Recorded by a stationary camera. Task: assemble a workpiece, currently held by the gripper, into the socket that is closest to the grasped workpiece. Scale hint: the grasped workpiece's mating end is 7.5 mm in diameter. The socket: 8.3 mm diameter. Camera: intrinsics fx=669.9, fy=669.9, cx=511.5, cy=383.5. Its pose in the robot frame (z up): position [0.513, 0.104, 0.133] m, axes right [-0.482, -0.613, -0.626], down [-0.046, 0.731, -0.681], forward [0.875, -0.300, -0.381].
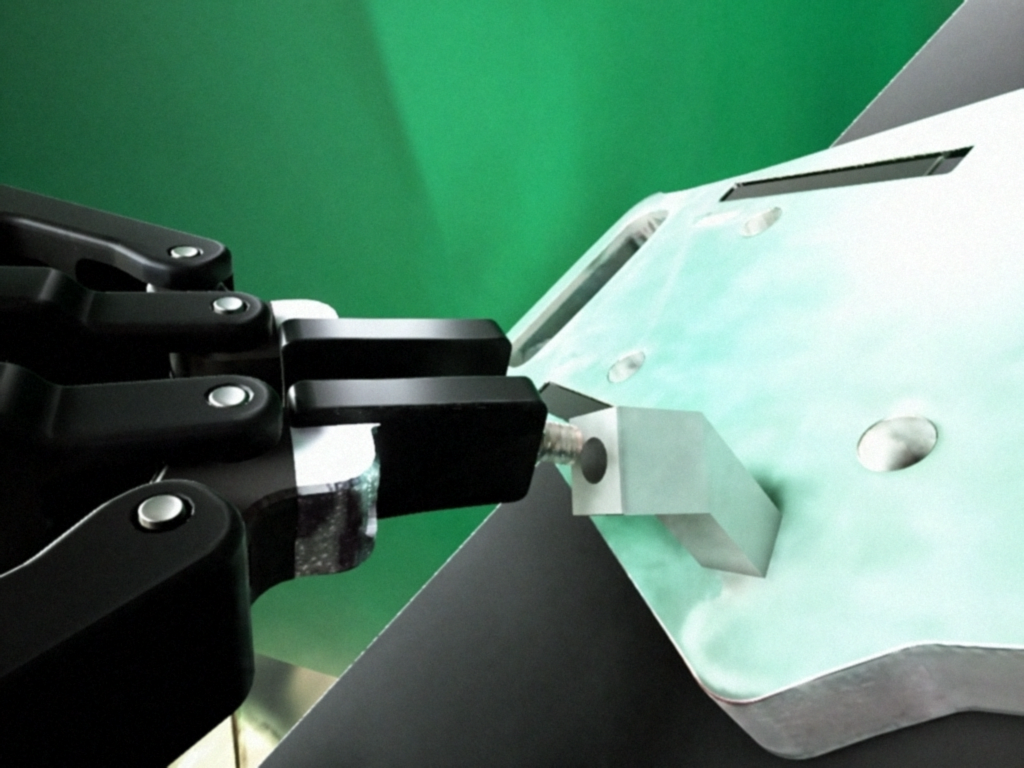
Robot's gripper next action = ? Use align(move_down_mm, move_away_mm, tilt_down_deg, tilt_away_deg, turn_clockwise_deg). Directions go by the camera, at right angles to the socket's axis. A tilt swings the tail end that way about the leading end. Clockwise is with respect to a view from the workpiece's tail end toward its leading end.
align(2.7, -6.9, 6, 6, 0)
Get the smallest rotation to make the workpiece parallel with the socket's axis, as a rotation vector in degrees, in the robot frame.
[-6, 4, -3]
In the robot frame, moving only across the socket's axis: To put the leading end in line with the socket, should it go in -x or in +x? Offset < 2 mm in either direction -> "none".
-x
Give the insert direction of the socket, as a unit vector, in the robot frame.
[-0.03, -0.63, -0.78]
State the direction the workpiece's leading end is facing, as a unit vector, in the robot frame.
[0.07, -0.54, -0.84]
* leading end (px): [569, 445]
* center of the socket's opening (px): [593, 460]
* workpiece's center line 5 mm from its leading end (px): [548, 441]
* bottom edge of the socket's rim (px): [593, 484]
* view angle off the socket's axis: 55°
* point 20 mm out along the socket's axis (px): [492, 458]
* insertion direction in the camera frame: [0.89, 0.07, 0.46]
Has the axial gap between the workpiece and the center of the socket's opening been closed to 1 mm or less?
yes
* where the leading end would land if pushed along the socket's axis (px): [572, 445]
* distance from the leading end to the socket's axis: 7 mm
